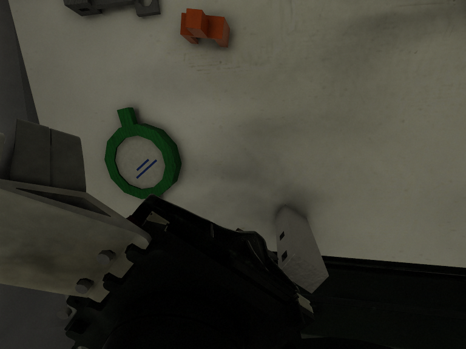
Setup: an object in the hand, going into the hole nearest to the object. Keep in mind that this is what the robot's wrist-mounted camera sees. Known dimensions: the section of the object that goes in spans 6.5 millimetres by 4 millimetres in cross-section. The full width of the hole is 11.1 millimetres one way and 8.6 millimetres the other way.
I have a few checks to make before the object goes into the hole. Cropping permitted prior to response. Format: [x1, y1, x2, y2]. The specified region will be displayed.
[230, 200, 330, 300]
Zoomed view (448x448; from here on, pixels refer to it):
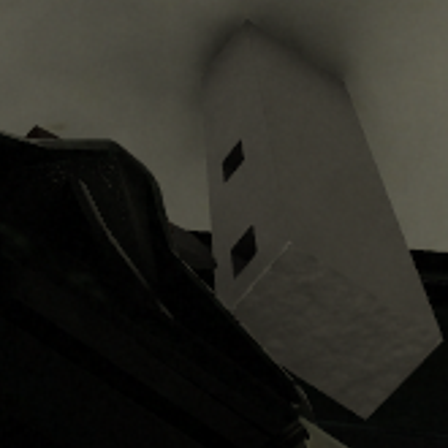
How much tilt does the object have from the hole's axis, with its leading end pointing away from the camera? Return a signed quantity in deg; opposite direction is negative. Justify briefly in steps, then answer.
If it were straight, the object would be seen about 69° from end-on
It's seen about 47° from end-on
Its rear end leans 69 - 47 = 22° nearer to the camera, so its leading end points further from the camera
=> +22
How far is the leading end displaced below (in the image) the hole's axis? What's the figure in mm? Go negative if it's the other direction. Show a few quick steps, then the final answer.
Leading end at (213, 261), hole at (243, 251)
Gap along the axis ≈ 5.1 mm
Pushed straight in, it lands at (233, 274)
Its miss has a component of 24.6 px toward the bottom of the picture
Scale that way ≈ 4.63 px/mm
Offset = 24.6 / 4.63 = 5.3 mm
=> +5.3
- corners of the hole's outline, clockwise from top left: (253, 223), (257, 253), (233, 280), (230, 249)
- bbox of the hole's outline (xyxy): [230, 223, 257, 280]
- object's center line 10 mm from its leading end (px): (181, 245)
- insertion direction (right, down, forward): [0.84, 0.54, 0.01]
